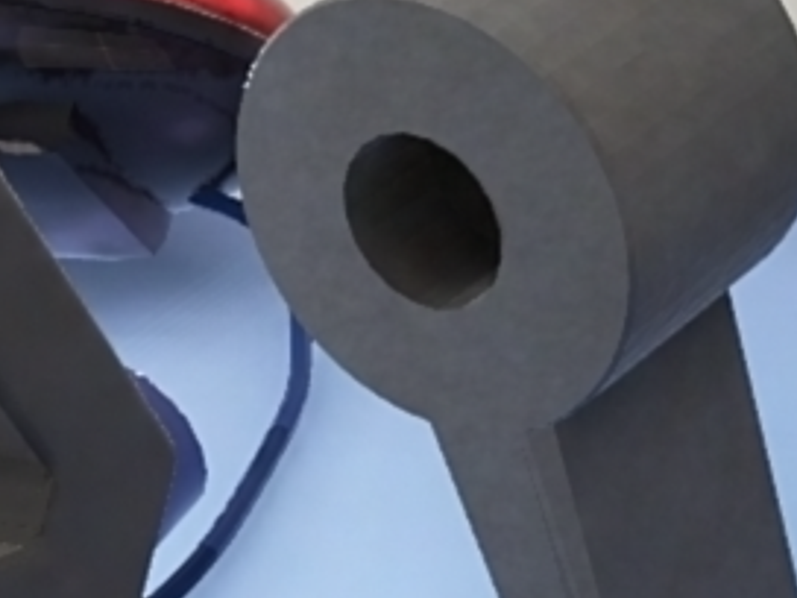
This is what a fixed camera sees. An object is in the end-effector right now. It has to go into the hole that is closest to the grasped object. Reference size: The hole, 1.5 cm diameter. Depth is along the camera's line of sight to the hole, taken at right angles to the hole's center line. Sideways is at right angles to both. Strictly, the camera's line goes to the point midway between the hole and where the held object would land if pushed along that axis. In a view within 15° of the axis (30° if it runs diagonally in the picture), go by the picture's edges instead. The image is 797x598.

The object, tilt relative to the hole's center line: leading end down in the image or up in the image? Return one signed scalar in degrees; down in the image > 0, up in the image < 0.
-9
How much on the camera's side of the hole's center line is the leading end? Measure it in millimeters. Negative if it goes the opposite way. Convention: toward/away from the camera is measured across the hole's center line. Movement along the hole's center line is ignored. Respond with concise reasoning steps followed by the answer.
Leading end at (137, 425), hole at (420, 222)
Gap along the axis ≈ 32.2 mm
Pushed straight in, it lands at (407, 237)
Its miss has a component of 19.5 px away from the camera
Scale that way ≈ 9.07 px/mm
Offset = 19.5 / 9.07 = 2.1 mm
So: -2.1
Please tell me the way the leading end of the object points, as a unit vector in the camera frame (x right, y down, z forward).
[0.59, -0.59, 0.55]
